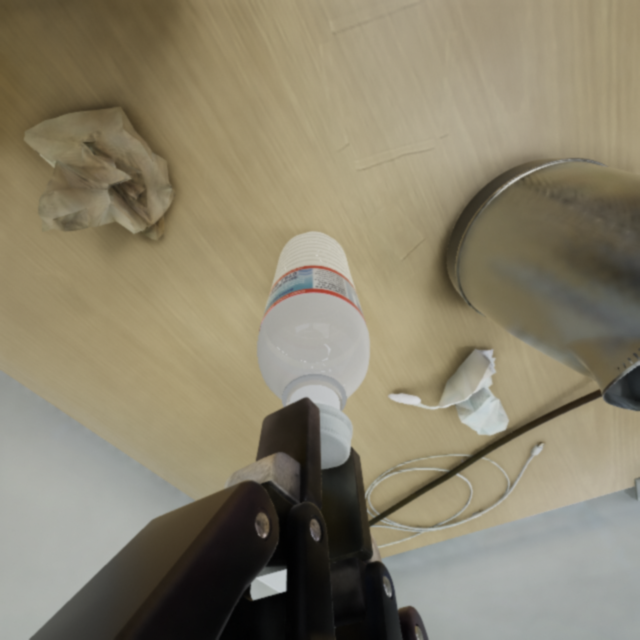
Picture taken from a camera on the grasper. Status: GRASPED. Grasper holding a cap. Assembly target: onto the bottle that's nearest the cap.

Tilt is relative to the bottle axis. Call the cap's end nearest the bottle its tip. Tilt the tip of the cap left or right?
Left
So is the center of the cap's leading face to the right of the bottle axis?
yes
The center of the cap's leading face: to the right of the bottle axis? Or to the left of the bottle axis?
right
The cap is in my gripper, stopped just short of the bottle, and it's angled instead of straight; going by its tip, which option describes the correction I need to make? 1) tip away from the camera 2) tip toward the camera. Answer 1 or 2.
1
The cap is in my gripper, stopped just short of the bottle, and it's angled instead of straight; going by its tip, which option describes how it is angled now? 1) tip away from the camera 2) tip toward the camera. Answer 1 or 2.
2
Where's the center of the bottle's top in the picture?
(314, 419)
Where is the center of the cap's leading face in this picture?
(318, 425)
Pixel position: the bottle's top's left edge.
(287, 420)
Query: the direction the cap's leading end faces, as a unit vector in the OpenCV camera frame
[0.13, -0.57, 0.81]
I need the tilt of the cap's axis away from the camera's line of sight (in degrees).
55
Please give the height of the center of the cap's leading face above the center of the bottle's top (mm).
3.2
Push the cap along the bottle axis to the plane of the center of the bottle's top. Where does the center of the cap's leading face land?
(318, 419)
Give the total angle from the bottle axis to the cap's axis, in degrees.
10
